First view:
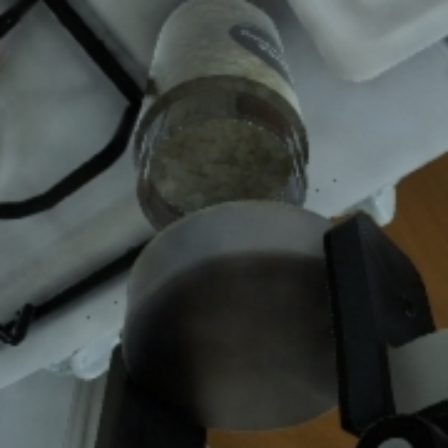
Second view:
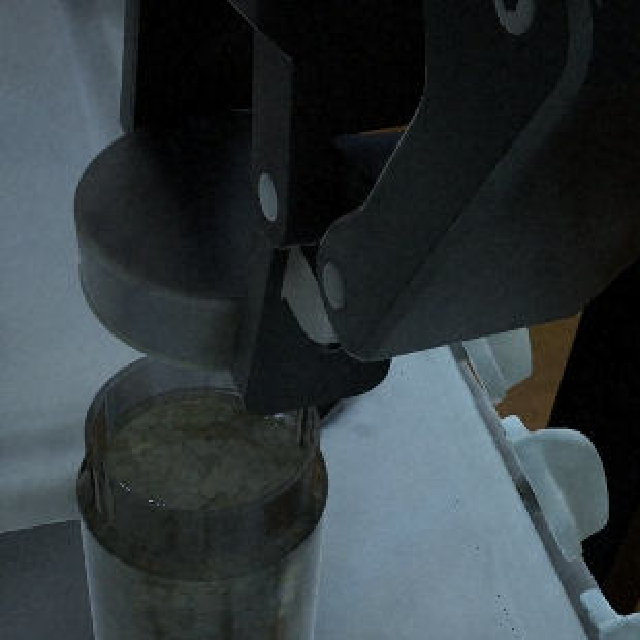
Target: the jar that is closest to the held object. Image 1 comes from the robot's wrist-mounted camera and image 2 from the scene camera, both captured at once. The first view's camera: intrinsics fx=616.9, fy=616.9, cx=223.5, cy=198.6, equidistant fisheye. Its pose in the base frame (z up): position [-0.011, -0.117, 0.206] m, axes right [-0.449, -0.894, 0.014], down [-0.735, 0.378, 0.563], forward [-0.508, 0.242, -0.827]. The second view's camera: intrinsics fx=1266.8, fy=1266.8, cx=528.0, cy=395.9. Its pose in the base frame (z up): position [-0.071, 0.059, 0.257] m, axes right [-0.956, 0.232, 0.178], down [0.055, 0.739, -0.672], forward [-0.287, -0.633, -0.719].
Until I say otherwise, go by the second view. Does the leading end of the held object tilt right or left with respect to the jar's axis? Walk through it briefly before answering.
Leading end at [238, 268]
10 mm back along its center line: [236, 216]
If it were straight, that would be at [238, 217]
The difference has a component of 2.8 px left
At about 7.02 px/mm, that's 2.8 / 7.02 = 0.4 mm
Its back end leans asin(0.4 / 10) = 2° that way, so its leading end points right
Final answer: right

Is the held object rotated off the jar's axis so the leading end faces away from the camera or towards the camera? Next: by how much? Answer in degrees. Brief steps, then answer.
If it were straight, the held object would be seen about 48° from end-on
It's seen about 48° from end-on
Its back end leans 48 - 48 = 0°
Final answer: 0°

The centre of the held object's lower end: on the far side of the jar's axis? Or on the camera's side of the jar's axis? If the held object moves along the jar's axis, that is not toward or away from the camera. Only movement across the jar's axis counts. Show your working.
The second view: leading end at [238, 268], jar at [205, 425]
The first view: leading end at [250, 302], jar at [221, 189]
Let g be the gap along the axis, d the offset away from the second view's camera, and s the offset to the right in the second view
s ≈ 5.0 mm
In the second view it looks 23.9 mm out along the axis: 0.66 g + 0.76 d - 0.01 s = 23.9
In the first view it looks 20.9 mm out along the axis: 0.55 g - 0.3 d + 0.78 s = 20.9
Solving: g = 32.6 mm, d = 3.2 mm
Final answer: far side
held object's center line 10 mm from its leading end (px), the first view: [252, 341]
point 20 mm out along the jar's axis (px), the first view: [222, 245]
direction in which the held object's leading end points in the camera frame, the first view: [-0.01, -0.53, 0.85]
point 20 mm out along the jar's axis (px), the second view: [204, 341]
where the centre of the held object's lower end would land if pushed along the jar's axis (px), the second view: [235, 410]
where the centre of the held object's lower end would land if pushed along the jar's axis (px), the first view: [243, 202]

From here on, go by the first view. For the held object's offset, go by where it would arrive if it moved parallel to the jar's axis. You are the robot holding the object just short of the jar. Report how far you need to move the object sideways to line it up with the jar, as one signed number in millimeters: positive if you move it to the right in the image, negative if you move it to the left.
-4.8 mm

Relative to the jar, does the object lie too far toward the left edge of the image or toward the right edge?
It lies too far toward the right edge.
